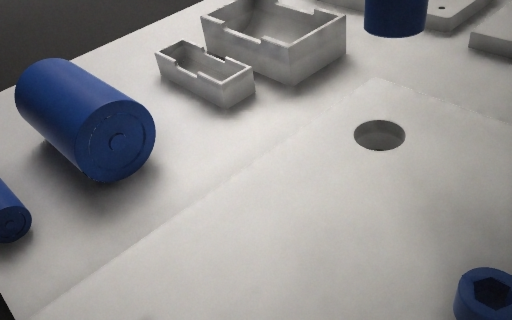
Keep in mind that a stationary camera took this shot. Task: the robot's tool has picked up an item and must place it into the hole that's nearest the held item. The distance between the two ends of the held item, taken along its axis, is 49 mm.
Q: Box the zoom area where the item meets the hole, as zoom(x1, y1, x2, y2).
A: zoom(262, 0, 512, 250)
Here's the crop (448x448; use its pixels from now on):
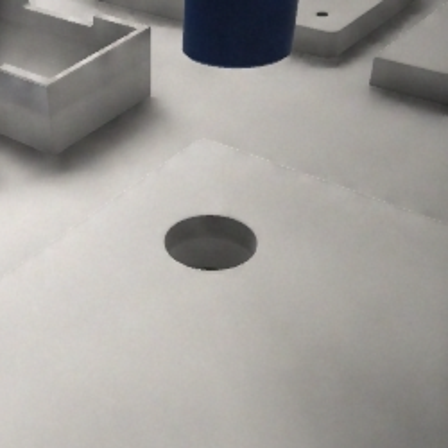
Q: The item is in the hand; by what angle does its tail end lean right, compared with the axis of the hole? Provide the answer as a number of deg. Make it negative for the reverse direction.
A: 1
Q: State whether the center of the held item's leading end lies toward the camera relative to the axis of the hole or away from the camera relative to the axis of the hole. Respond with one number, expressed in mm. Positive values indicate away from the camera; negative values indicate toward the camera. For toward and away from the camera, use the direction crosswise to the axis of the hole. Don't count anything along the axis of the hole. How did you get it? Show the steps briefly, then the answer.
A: Bottom at x=236, y=51, hole at x=210, y=241
Gap along the axis ≈ 41.6 mm
Pushed straight in, it lands at x=221, y=261
Its miss has a component of 19.8 px toward the camera
Scale that way ≈ 3.27 px/mm
Offset = 19.8 / 3.27 = 6.1 mm
Answer: -6.1
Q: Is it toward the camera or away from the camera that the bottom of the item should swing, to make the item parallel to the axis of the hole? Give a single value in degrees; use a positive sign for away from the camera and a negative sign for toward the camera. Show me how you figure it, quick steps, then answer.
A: If it were straight, the item would be seen about 65° from end-on
It's seen about 72° from end-on
Its tail end leans 72 - 65 = 7° away from the camera, so its bottom points toward the camera
Answer: 7
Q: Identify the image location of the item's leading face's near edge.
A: x=235, y=69
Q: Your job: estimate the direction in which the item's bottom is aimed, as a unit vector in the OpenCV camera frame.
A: [0.08, 0.83, 0.56]
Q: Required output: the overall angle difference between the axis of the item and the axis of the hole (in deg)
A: 7 deg
